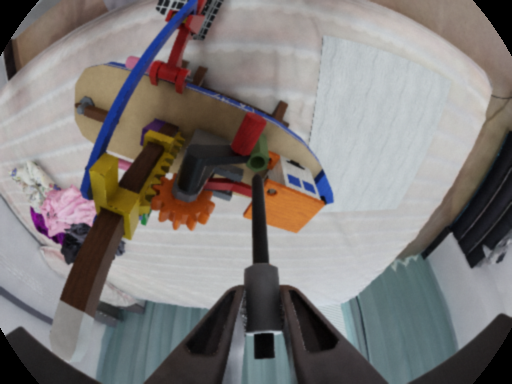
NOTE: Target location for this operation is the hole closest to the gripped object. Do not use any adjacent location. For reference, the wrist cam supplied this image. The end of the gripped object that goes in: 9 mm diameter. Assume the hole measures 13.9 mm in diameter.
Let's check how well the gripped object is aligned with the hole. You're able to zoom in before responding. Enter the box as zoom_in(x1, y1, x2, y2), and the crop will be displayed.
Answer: zoom_in(190, 120, 290, 220)
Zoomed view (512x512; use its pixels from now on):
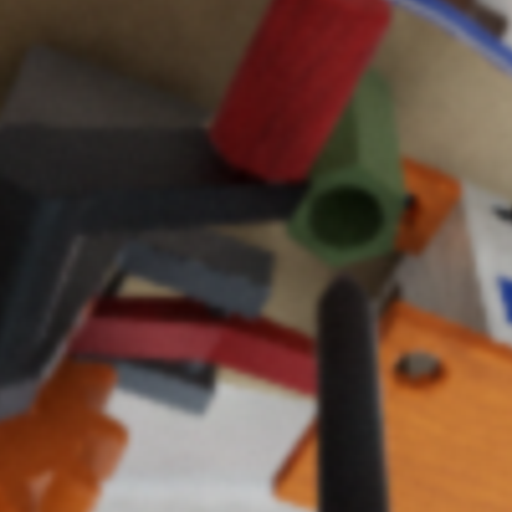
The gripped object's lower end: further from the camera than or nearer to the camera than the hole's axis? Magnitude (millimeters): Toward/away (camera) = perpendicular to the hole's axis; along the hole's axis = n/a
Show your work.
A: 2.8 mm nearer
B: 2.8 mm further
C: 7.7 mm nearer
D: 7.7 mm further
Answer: Leading end at (344, 282), hole at (345, 218)
Gap along the axis ≈ 29.5 mm
Pushed straight in, it lands at (339, 182)
Its miss has a component of 35.8 px nearer to the camera
Scale that way ≈ 4.67 px/mm
Offset = 35.8 / 4.67 = 7.7 mm
So: C
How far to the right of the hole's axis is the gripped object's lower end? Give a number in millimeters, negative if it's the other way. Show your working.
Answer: Leading end at (344, 282), hole at (345, 218)
Gap along the axis ≈ 29.5 mm
Pushed straight in, it lands at (339, 182)
Its miss has a component of 4.0 px to the left
Scale that way ≈ 5.56 px/mm
Offset = 4.0 / 5.56 = 0.7 mm
So: -0.7
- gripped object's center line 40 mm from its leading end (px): (352, 475)
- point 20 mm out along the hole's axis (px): (348, 284)
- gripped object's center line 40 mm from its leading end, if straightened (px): (351, 475)
